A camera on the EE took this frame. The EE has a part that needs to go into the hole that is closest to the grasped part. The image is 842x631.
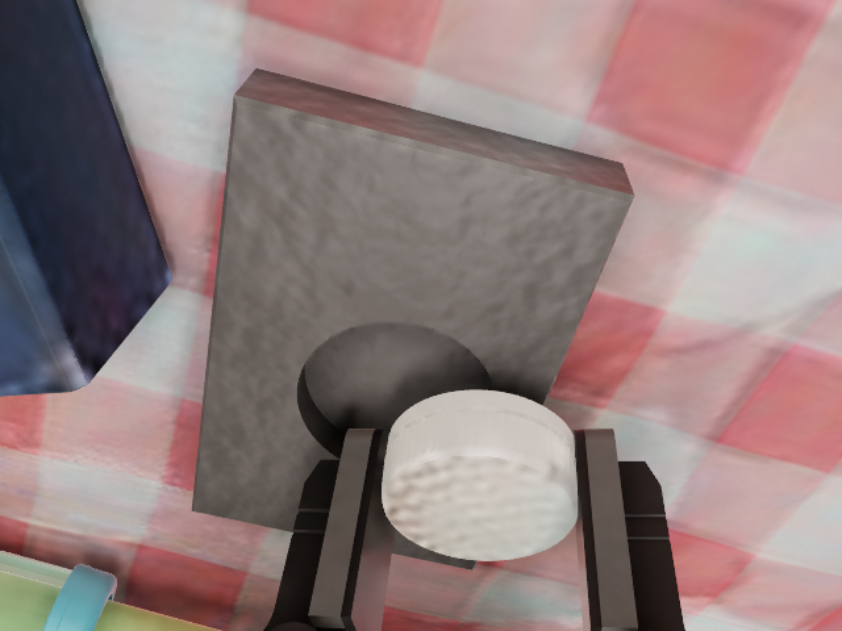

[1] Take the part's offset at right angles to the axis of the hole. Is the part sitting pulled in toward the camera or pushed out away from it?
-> Pushed out away from the camera, 1.2 mm.

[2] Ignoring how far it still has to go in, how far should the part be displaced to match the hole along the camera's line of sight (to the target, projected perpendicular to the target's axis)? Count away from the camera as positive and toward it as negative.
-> -1.2 mm

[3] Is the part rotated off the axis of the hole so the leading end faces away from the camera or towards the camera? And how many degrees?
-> 10° towards

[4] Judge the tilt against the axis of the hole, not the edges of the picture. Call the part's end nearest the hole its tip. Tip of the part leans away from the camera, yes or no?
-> No
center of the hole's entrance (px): [396, 404]
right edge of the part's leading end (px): [576, 460]
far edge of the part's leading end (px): [474, 504]
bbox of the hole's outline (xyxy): [297, 321, 496, 476]
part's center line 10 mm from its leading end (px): [479, 496]
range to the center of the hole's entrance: 15.7 cm
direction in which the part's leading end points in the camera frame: [0.09, -0.68, 0.72]
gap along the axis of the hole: 10.3 mm
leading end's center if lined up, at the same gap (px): [391, 439]
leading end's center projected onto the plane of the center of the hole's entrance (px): [481, 415]
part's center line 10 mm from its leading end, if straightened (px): [481, 490]
